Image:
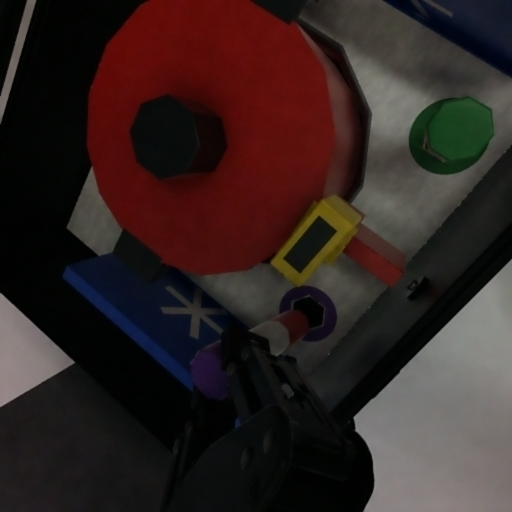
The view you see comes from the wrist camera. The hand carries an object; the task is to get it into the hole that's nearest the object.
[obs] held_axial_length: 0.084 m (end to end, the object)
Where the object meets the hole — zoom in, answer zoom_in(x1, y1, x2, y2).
zoom_in(270, 270, 370, 370)
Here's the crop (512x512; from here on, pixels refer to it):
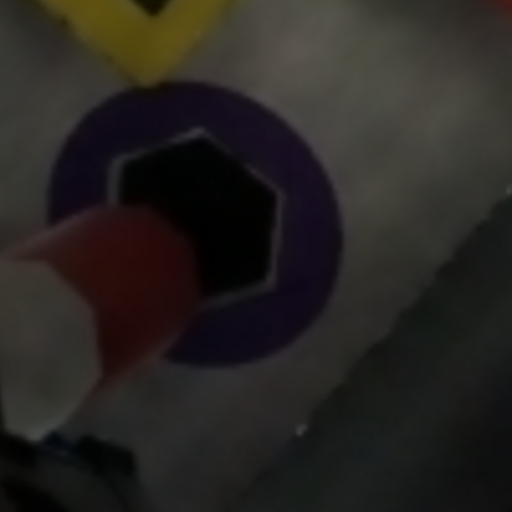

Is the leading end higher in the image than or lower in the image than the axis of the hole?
lower

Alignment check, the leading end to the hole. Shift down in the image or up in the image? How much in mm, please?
3.1 mm up

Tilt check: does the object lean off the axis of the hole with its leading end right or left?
right

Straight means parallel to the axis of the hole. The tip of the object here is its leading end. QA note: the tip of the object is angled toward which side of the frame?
Right

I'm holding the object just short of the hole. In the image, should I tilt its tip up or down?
Up

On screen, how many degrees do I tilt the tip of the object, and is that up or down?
5°, up

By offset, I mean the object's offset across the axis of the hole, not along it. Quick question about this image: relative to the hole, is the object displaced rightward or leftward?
It's displaced leftward.
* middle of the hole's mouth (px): [190, 226]
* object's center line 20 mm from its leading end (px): [82, 306]
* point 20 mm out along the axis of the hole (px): [140, 296]
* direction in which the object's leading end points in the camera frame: [0.52, -0.11, 0.85]
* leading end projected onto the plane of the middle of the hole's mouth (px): [171, 249]
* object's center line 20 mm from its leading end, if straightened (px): [112, 329]
